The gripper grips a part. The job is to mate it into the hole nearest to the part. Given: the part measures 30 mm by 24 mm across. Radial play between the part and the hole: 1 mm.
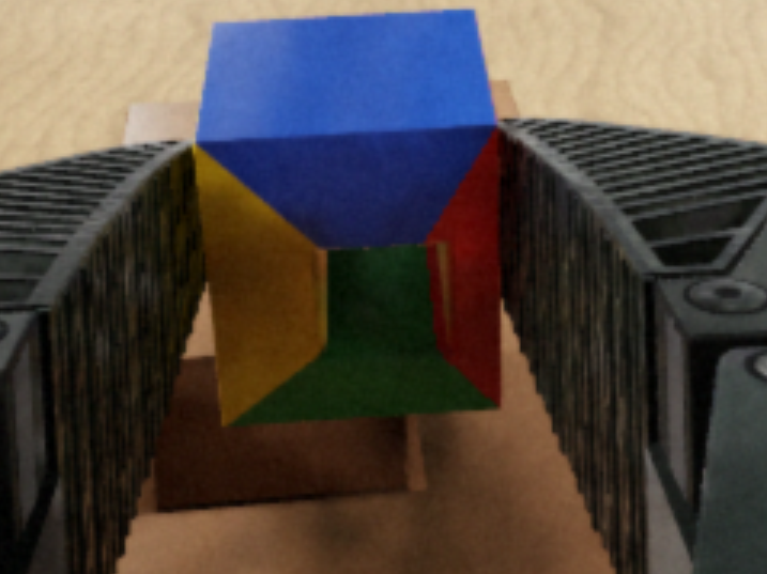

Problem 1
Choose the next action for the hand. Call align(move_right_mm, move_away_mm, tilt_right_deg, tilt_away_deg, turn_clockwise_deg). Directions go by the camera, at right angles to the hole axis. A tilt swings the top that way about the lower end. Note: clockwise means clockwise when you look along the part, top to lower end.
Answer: align(-10.1, -1.4, 1, 5, -3)
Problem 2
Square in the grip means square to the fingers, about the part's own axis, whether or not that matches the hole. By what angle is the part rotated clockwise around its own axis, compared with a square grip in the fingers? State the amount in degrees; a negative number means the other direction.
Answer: 0
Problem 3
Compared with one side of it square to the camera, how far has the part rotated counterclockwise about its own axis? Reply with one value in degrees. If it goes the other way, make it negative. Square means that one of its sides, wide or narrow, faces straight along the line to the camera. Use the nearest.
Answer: -1
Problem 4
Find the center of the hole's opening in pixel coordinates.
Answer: (276, 421)
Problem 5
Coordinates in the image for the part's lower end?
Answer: (360, 341)
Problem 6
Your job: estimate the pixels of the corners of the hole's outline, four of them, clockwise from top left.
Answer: (144, 361), (404, 339), (427, 489), (124, 517)
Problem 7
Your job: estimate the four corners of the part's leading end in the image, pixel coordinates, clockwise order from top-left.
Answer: (236, 281), (480, 266), (502, 411), (222, 428)
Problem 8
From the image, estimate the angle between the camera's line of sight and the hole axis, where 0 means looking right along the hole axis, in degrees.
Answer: 52 degrees
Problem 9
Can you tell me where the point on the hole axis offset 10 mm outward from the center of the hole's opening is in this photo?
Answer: (271, 346)
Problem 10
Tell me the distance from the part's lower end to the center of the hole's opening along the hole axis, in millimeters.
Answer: 8.7 mm
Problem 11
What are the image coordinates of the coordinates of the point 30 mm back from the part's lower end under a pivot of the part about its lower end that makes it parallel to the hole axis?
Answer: (350, 104)
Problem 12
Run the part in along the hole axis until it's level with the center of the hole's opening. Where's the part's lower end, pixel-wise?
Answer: (363, 406)
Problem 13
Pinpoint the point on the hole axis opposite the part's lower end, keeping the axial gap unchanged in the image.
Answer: (272, 356)
